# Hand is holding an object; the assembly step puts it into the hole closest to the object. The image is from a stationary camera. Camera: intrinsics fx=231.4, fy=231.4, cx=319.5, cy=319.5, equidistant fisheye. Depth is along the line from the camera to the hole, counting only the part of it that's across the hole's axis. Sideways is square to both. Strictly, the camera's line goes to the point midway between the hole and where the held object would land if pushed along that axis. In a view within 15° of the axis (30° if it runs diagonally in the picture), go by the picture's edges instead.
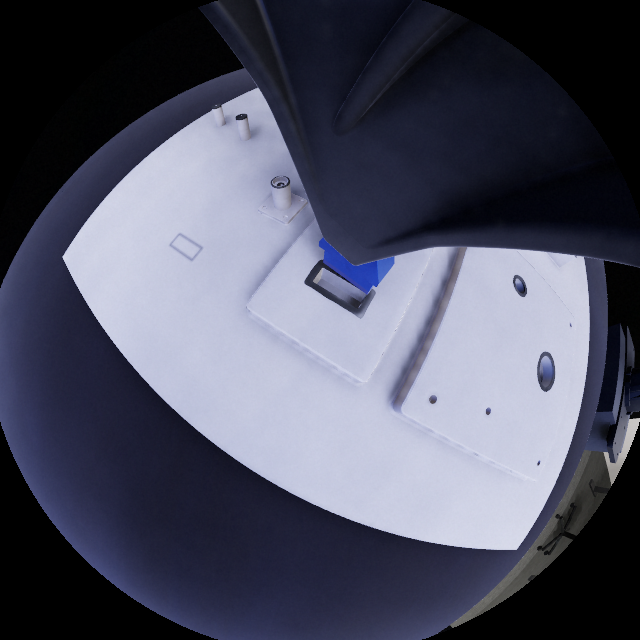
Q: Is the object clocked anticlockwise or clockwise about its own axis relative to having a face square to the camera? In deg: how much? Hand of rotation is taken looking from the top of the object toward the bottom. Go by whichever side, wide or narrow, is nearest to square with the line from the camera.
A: 19.4° clockwise
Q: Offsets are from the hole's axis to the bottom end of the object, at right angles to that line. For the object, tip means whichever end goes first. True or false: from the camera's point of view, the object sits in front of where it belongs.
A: False
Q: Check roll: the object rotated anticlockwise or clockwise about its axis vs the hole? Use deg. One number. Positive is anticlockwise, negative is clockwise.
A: -6.7
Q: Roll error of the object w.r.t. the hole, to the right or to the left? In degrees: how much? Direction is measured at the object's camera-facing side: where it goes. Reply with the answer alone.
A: 6.7° left
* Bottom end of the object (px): (350, 271)
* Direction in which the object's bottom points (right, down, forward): [-0.05, 0.30, 0.95]
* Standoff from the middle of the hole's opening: 8 mm
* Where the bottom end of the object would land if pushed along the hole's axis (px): (346, 281)
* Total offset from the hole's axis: 3 mm
